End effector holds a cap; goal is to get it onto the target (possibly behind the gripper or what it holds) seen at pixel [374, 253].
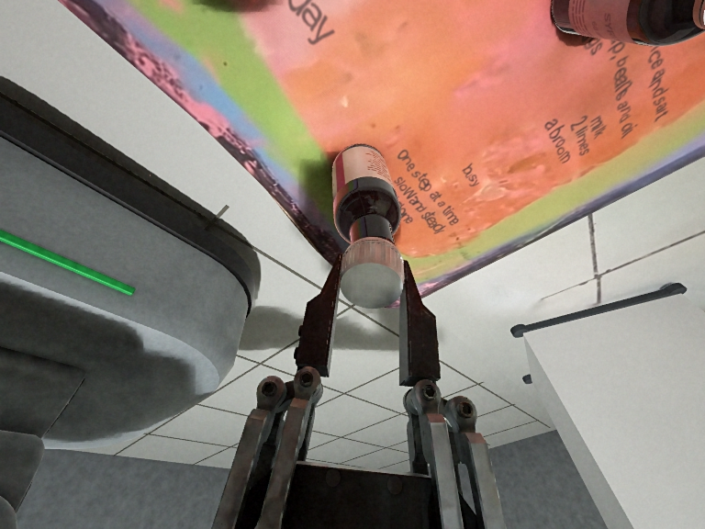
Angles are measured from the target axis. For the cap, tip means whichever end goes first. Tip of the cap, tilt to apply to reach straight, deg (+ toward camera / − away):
6°
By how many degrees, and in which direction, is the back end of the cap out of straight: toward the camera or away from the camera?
6°, toward the camera
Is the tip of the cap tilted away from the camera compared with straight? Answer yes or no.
yes
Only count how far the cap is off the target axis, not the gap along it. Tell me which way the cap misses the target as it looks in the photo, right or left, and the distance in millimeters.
Left, 1.9 millimeters
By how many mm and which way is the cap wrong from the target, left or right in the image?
1.9 mm left
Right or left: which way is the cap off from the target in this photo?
It's off to the left.
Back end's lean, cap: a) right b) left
b
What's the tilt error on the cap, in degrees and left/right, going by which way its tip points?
8° right
